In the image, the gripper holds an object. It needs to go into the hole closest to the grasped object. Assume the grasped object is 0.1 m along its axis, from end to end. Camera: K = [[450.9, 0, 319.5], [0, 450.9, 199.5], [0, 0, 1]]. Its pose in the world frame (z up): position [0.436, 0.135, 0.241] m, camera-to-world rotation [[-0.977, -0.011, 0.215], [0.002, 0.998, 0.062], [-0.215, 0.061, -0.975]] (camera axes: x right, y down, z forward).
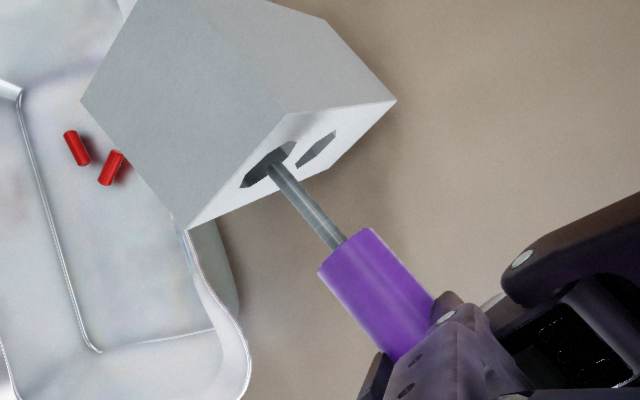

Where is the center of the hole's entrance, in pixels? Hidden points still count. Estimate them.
[268, 165]
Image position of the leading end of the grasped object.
[272, 165]
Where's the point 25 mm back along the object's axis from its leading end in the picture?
[321, 222]
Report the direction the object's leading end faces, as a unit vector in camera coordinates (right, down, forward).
[-0.63, -0.72, 0.29]
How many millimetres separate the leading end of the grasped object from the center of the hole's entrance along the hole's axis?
1.1 mm
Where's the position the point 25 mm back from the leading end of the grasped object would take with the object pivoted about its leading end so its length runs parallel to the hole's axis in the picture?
[322, 224]
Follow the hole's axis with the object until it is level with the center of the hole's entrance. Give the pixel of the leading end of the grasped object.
[270, 163]
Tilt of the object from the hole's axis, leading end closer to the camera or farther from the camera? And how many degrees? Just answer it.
11.5 deg farther
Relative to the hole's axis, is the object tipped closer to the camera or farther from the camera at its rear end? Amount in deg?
11.5 deg closer
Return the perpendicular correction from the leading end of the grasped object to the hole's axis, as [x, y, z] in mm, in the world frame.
[0.7, 0.6, -0.2]
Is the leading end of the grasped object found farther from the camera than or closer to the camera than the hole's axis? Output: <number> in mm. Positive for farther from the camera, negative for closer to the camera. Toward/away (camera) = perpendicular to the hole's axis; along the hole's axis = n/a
-0.4
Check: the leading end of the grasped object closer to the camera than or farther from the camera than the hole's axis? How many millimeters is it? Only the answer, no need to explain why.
0.4 mm closer
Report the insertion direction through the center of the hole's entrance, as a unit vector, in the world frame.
[0.66, -0.75, 0.00]
